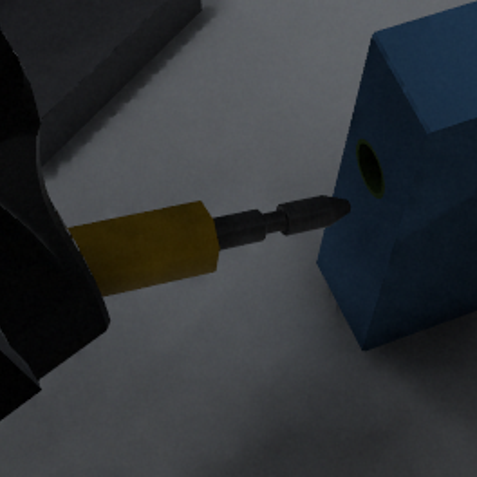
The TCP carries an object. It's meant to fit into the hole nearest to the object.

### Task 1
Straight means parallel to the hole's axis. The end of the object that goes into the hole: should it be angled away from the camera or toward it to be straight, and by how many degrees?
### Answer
Toward the camera, 7°
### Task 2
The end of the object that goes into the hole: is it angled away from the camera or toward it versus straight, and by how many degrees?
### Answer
Away from the camera, 7°
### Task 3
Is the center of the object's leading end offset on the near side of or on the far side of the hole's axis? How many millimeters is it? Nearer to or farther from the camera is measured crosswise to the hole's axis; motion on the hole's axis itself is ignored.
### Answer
6.2 mm to the near side
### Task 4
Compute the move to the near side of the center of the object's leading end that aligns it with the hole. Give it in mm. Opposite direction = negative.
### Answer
-6.2
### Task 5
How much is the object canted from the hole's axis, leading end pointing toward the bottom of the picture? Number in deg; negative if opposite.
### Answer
6
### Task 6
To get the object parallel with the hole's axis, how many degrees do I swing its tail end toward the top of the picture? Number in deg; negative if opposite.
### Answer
-6
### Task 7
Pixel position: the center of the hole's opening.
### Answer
(370, 168)
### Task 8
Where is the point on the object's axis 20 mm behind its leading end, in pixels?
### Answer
(251, 226)
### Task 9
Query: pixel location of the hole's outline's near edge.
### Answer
(378, 165)
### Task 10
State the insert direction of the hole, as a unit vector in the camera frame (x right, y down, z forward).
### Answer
[0.89, -0.30, 0.35]
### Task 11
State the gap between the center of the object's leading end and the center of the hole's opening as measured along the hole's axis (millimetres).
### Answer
8.7
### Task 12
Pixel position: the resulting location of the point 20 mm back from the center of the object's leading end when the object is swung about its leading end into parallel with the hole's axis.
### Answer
(250, 238)
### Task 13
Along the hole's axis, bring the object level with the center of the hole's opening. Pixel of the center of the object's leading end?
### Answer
(390, 192)
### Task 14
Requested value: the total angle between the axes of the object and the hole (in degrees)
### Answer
9
